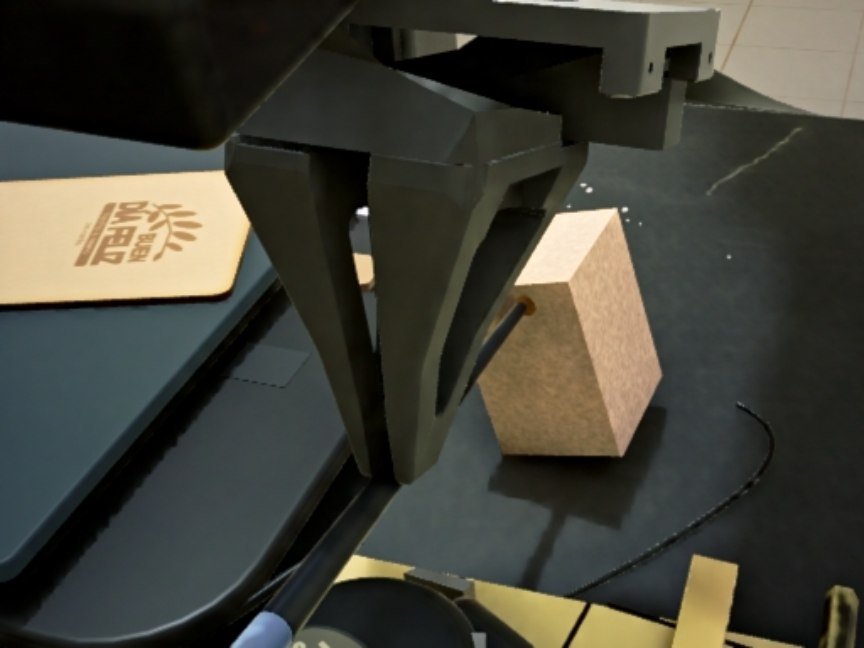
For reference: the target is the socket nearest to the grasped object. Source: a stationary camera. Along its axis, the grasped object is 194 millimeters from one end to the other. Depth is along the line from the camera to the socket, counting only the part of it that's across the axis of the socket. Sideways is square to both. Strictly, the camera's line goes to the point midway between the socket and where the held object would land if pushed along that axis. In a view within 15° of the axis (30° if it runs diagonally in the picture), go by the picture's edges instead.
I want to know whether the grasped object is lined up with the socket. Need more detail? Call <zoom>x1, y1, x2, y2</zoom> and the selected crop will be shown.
<zoom>420, 250, 590, 420</zoom>
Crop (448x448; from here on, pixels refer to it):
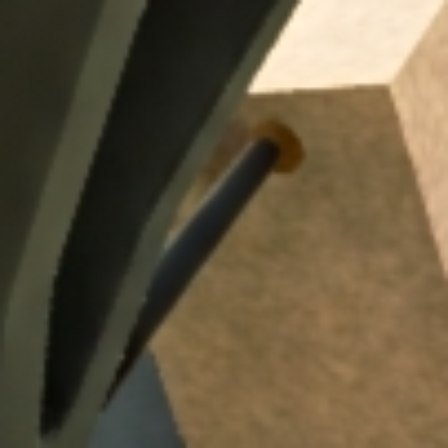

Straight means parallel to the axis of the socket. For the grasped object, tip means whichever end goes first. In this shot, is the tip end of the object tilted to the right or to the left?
It's tilted to the right.

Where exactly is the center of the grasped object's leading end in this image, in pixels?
[265, 152]

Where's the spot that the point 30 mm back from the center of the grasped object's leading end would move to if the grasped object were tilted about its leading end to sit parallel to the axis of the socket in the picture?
[148, 319]

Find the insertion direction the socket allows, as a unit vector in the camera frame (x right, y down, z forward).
[0.42, -0.53, 0.74]

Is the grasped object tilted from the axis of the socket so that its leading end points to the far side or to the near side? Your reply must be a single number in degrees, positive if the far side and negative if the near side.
4

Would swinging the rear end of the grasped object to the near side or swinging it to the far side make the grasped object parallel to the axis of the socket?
far side

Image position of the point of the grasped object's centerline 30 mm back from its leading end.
[148, 300]

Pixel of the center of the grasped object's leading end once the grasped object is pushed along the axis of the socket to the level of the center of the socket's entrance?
[269, 146]

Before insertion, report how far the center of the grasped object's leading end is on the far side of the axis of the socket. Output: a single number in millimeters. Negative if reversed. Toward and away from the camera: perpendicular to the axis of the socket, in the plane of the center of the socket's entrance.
0.3

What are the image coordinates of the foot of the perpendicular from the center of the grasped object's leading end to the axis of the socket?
[271, 153]

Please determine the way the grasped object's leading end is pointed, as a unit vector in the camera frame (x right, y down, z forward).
[0.42, -0.47, 0.77]

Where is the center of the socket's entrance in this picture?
[275, 147]

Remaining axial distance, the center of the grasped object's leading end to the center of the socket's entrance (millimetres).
1.2 mm
